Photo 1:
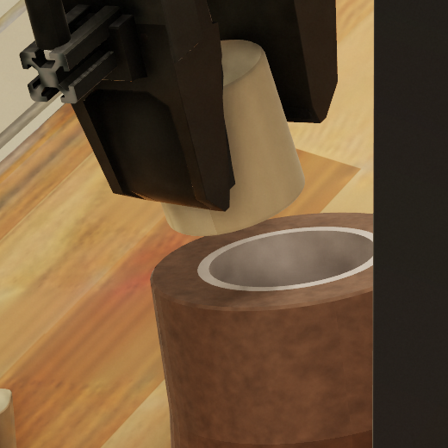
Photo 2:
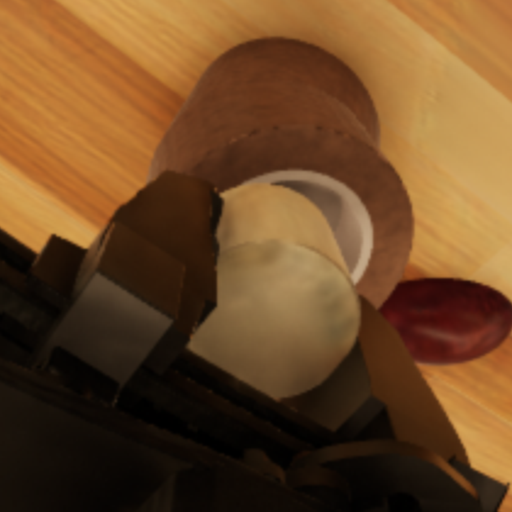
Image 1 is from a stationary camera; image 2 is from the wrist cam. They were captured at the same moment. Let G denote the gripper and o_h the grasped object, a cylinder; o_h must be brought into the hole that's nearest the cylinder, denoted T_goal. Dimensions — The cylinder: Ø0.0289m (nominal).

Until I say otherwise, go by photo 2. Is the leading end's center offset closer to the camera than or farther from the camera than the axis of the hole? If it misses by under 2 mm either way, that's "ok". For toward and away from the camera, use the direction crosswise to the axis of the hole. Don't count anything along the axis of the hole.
Closer
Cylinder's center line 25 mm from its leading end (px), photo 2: [267, 311]
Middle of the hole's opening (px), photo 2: [285, 251]
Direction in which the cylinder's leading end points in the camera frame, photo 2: [-0.07, -0.15, 0.99]
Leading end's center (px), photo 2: [258, 253]

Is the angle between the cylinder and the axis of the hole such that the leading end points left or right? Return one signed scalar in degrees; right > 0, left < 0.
3

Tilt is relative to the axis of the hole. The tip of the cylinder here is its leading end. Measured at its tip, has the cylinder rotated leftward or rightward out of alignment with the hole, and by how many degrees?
Rightward, 3°
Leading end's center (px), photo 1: [237, 203]
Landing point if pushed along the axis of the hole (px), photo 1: [247, 278]
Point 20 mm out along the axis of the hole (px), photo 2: [304, 303]
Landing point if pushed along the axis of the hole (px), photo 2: [246, 214]

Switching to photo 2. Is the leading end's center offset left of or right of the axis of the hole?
Left

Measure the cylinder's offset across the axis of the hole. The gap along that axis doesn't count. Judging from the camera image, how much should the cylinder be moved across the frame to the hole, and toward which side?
5.4 mm toward the right
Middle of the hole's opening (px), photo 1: [292, 258]

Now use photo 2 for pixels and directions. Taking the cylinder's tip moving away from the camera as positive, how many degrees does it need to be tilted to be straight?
-11°

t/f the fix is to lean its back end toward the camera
false
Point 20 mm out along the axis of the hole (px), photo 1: [279, 165]

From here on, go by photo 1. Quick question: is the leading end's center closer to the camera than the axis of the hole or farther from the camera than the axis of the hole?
Closer
